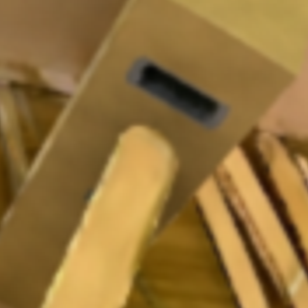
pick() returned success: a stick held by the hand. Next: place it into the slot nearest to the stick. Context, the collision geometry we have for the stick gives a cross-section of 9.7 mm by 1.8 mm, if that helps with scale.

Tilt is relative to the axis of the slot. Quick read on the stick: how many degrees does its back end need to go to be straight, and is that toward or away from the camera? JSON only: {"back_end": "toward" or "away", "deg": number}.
{"back_end": "toward", "deg": 6}
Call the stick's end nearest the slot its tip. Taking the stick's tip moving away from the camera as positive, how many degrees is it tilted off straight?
-6°
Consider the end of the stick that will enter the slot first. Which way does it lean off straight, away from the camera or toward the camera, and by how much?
Toward the camera, 6°
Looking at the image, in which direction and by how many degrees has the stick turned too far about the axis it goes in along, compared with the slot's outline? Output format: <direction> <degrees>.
clockwise 9
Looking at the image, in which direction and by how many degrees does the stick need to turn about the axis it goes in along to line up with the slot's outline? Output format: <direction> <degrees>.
counterclockwise 9
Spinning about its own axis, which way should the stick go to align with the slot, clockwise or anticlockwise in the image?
It should go anticlockwise.
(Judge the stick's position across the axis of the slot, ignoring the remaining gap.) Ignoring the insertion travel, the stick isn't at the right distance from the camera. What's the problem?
It's too far from the camera.
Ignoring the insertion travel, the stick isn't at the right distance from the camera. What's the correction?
Bring it closer to the camera.
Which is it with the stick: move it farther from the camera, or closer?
Move it closer to the camera, 4.4 mm.
